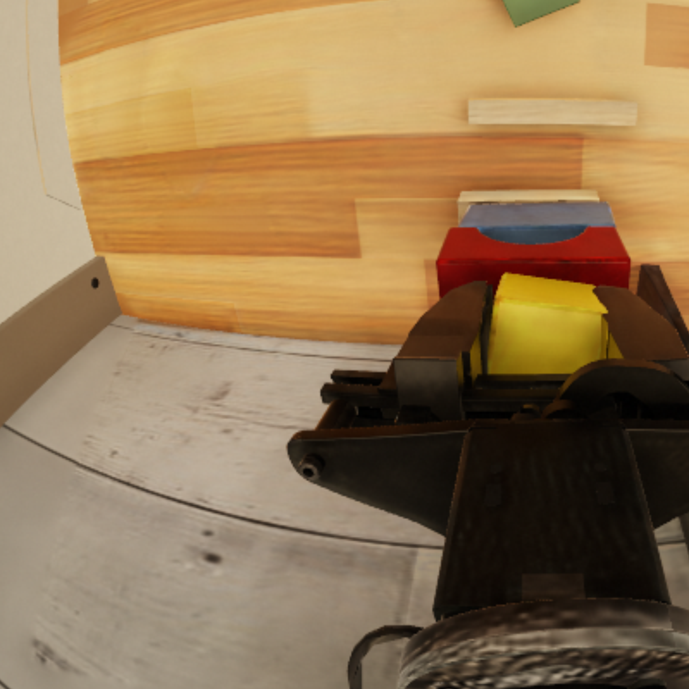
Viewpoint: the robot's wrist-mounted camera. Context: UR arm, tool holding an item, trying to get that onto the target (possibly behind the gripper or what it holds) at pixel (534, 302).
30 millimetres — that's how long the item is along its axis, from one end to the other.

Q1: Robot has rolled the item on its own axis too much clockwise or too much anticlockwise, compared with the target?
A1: clockwise
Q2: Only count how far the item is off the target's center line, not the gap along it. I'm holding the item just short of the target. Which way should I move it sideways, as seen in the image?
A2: Left.
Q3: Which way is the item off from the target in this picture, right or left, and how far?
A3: Right, 3 mm
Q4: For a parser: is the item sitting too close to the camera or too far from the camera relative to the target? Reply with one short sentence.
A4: It is too far from the camera.
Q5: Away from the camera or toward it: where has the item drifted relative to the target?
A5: Away from it
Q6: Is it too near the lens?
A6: No
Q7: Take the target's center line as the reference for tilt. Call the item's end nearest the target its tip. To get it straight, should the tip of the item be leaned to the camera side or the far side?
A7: Lean it 14.9° to the camera side.
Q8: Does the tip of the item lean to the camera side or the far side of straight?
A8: It leans to the far side, by 14.9°.
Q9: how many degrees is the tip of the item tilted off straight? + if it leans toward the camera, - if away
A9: -14.9°
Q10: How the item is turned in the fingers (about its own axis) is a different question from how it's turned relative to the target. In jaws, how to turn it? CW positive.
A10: -9.1°
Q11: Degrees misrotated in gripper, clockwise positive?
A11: +9.1°
